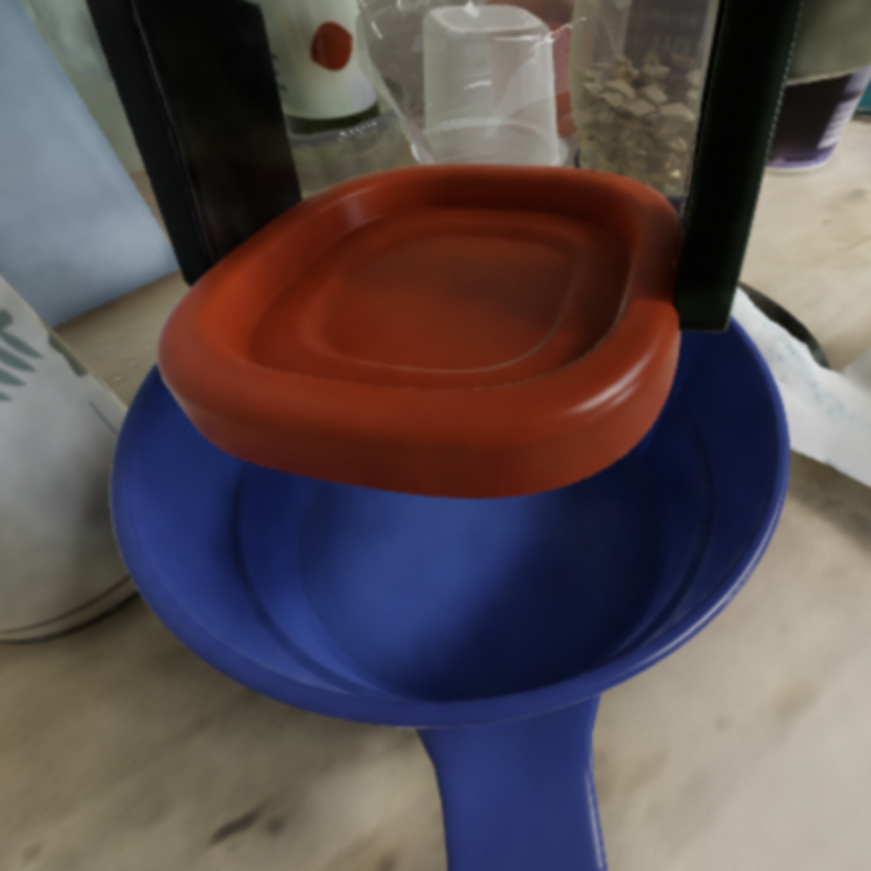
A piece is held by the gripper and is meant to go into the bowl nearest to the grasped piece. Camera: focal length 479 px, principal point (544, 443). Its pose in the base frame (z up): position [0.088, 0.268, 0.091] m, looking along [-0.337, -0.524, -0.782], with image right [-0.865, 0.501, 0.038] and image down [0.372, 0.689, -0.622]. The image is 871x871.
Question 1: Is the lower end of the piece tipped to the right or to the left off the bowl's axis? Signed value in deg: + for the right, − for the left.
5
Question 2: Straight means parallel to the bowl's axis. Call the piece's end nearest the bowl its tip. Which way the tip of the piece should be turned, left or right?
It should be turned to the left.
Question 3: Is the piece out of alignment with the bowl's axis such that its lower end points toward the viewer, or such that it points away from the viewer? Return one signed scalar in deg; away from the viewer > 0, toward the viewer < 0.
-3
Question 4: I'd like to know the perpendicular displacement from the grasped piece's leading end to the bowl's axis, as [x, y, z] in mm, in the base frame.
[-0.8, 1.8, 0.0]
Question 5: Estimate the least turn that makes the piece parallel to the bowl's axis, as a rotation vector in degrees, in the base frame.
[-5, -4, 0]
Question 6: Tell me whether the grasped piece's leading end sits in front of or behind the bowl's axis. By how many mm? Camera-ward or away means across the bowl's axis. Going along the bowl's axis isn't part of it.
1 mm behind
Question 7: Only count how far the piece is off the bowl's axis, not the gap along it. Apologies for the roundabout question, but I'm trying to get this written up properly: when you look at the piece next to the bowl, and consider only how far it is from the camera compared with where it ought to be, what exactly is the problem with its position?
It's too far from the camera
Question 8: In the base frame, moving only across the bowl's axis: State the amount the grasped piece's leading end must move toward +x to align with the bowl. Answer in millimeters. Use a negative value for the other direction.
-1
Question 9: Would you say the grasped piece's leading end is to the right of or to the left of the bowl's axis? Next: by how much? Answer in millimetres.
1 mm left
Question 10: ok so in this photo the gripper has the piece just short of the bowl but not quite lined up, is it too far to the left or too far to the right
too far to the left
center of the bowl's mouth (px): (470, 369)
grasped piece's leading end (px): (454, 309)
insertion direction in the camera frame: [-0.04, 0.62, 0.78]
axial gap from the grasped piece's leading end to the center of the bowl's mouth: 11 mm
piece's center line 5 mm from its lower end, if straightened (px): (451, 280)
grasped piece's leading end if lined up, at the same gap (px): (464, 314)
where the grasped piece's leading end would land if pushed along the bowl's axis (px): (462, 364)
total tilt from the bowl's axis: 6 degrees
